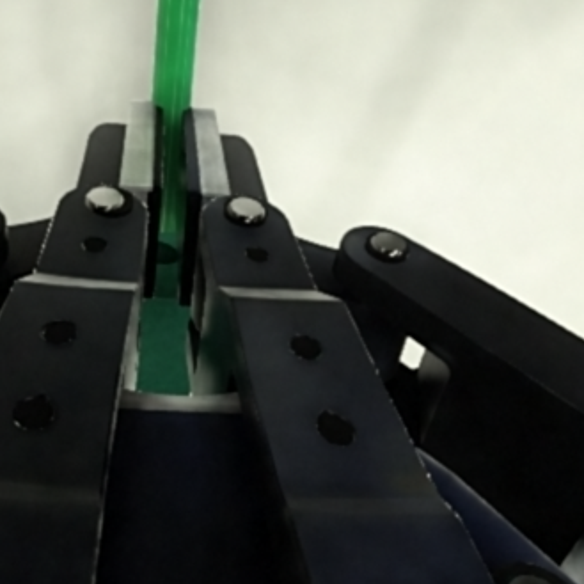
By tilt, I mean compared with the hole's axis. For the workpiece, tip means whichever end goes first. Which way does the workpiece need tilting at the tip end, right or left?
Left
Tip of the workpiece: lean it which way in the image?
Left
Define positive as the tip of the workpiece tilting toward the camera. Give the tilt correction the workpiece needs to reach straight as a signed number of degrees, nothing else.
-2
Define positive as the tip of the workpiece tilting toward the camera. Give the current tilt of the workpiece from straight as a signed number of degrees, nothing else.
2
